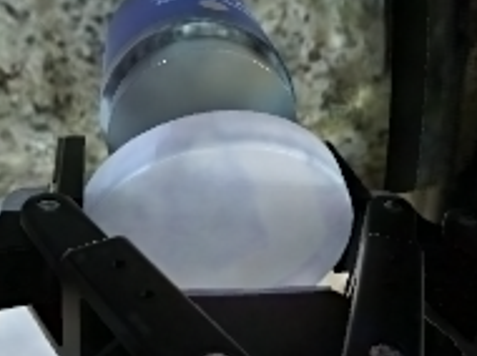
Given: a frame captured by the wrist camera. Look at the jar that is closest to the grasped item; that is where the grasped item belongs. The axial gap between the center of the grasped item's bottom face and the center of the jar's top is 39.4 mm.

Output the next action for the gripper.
Tilt the grasped item's back end 10° nearer to the camera, pivoting on its leading end. Move the grasped item 2.8 mm to the right. Then push it straight on.
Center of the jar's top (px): [204, 139]
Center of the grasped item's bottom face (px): [212, 219]
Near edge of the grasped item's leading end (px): [185, 113]
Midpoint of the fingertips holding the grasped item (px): [192, 161]
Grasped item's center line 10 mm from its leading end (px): [218, 249]
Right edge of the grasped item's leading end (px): [342, 188]
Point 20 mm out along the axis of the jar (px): [213, 174]
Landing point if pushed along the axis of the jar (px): [195, 142]
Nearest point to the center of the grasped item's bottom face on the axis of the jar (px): [223, 216]
